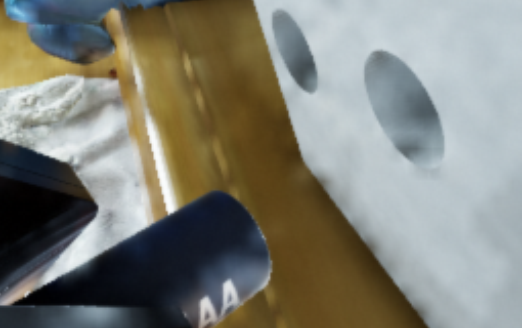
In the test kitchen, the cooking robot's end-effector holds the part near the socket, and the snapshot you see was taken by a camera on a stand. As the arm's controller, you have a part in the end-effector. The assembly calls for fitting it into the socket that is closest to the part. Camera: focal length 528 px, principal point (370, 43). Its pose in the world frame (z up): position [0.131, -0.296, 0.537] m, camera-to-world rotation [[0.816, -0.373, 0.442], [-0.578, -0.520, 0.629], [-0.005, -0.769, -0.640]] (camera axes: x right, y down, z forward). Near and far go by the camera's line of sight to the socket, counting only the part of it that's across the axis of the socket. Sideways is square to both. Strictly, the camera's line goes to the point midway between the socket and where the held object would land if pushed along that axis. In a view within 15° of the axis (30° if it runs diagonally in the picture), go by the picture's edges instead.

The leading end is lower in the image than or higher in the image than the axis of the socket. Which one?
Lower
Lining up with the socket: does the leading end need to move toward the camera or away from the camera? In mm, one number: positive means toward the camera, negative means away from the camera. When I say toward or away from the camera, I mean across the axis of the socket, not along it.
1.8
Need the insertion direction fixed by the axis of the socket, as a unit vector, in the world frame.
[1.00, 0.00, 0.00]
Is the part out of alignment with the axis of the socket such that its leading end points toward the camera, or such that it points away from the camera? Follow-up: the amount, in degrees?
21° away
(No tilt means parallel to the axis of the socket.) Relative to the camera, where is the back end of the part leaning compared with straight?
Toward the camera
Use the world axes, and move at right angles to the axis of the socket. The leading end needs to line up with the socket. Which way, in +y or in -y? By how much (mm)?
2.6 mm +y
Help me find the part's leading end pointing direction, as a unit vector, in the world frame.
[0.93, 0.24, -0.26]
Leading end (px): (237, 237)
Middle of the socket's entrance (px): (401, 110)
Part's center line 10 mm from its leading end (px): (169, 283)
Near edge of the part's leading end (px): (261, 224)
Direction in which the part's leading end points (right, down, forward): [0.62, -0.27, 0.73]
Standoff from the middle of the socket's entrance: 29.0 mm
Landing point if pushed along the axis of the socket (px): (410, 137)
